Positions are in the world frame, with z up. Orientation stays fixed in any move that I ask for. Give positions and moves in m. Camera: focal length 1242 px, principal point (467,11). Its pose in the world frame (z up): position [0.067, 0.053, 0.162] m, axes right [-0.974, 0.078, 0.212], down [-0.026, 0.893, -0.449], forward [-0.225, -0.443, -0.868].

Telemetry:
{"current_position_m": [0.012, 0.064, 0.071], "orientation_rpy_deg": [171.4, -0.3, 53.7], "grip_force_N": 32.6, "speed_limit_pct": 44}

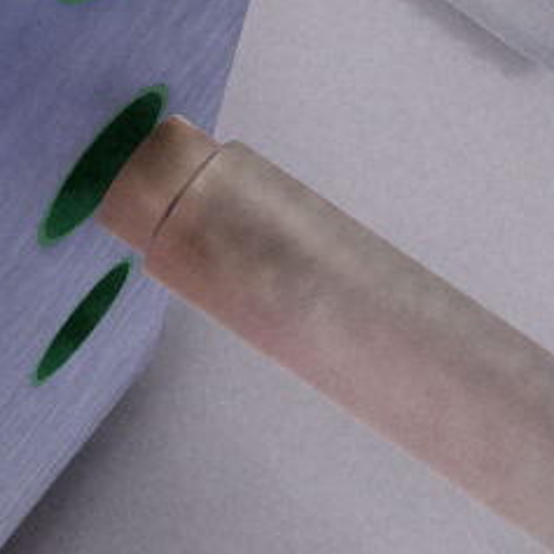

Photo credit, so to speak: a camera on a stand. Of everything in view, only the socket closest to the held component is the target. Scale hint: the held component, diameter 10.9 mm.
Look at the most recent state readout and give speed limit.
44%
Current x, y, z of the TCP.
[0.012, 0.064, 0.071]
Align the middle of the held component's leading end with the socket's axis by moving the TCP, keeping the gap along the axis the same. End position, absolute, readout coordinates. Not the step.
[0.012, 0.064, 0.068]
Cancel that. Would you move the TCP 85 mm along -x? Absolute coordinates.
[-0.073, 0.064, 0.071]
